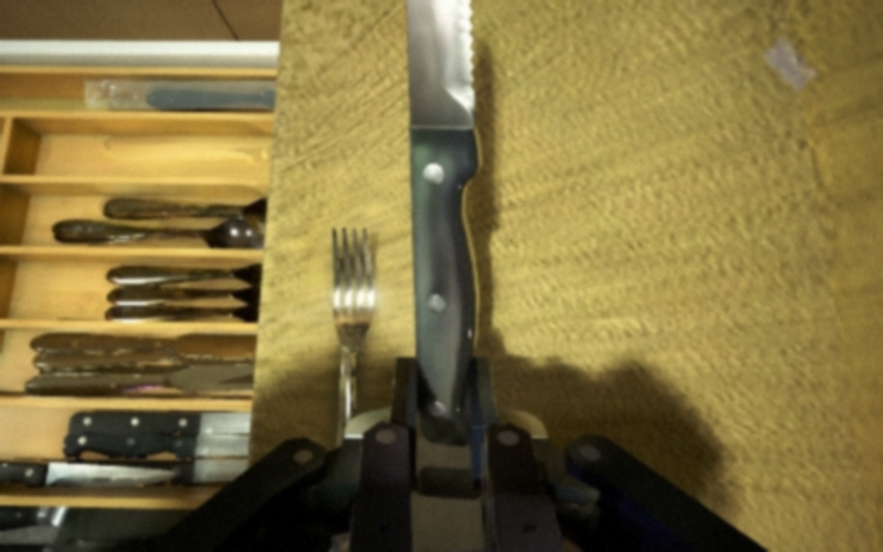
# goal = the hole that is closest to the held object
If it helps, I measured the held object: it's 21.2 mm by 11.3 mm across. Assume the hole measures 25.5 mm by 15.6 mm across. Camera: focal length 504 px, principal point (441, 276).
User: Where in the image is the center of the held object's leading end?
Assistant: (450, 438)
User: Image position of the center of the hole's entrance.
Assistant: (449, 482)
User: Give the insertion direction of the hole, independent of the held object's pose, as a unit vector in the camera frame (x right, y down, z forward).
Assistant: [0.03, 0.92, 0.38]
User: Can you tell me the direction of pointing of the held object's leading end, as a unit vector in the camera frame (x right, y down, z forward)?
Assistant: [0.01, 0.92, 0.39]
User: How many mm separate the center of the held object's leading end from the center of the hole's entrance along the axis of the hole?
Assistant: 27.0 mm
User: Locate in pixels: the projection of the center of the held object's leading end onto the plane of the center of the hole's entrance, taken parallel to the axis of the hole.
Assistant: (452, 496)
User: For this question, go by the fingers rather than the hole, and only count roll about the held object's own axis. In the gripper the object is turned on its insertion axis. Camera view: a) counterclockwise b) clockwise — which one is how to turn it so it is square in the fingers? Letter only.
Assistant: a
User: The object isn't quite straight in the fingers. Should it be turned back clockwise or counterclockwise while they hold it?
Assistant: It should be turned back counterclockwise, 11 degrees.
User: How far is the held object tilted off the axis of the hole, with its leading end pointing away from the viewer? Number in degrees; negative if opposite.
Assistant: +1
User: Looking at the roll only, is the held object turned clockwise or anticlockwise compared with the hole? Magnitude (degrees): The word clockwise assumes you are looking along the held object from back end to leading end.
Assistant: clockwise, 2°
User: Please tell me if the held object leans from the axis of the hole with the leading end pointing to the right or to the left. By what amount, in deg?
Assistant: left, 1°
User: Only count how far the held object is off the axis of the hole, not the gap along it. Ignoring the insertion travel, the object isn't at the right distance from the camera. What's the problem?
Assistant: It's too close to the camera.
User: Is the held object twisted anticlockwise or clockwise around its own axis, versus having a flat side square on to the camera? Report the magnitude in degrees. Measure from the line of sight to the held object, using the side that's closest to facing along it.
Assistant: clockwise, 9°
